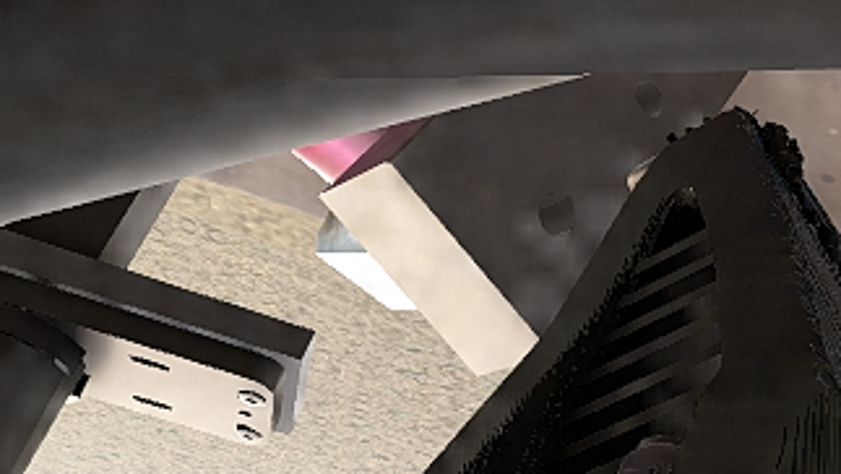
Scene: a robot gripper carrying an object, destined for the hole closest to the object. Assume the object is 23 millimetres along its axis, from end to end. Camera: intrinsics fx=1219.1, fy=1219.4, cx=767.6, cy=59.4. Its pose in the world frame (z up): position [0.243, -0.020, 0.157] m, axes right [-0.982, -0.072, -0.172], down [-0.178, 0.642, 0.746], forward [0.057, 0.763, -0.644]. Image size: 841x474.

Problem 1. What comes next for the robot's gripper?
Move the object 2.1 mm further from the camera. Then guide it straight in.

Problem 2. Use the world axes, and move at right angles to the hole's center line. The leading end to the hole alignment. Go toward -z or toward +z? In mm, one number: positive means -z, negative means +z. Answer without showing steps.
1.5

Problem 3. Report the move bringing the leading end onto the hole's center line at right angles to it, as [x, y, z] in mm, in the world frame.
[-1.0, 1.0, -1.5]

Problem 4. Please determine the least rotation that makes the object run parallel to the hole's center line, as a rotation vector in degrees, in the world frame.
[1, -1, -1]

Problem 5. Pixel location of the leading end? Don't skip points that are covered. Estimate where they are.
(636, 182)

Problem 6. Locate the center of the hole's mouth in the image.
(557, 213)

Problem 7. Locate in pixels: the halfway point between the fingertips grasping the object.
(720, 142)

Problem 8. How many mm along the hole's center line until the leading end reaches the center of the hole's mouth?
20.4 mm

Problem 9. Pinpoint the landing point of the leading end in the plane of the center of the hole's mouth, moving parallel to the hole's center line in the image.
(548, 217)

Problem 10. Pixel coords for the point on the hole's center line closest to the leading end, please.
(645, 178)
